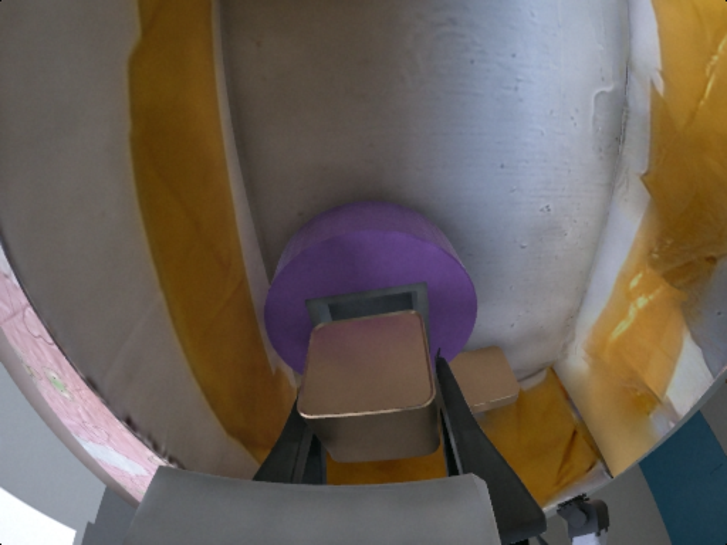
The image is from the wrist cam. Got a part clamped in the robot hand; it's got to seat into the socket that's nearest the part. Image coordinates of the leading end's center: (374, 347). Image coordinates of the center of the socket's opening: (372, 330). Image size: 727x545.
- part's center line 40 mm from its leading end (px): (374, 425)
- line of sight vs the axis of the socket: 43°
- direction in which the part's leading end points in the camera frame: [0.02, -0.56, 0.83]
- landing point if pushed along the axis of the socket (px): (372, 324)
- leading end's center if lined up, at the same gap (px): (374, 353)
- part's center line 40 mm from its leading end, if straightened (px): (381, 424)
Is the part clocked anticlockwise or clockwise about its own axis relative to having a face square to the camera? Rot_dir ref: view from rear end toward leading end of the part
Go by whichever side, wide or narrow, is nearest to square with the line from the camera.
anticlockwise
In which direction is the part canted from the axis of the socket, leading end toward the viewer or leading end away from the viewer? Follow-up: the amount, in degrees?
toward, 1°
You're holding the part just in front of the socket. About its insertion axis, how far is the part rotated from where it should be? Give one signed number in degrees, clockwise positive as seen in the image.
-3°
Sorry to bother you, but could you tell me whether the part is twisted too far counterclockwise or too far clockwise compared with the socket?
Counterclockwise
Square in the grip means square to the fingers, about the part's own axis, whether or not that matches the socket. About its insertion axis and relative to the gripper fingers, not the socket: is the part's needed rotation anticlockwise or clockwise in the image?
clockwise
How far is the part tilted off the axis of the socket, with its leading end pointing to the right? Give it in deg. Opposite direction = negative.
4
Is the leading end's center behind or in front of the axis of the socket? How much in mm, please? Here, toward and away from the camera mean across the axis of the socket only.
in front, 4.0 mm
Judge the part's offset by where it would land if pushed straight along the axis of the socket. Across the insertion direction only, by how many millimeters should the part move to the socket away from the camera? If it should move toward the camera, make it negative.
+4.0 mm
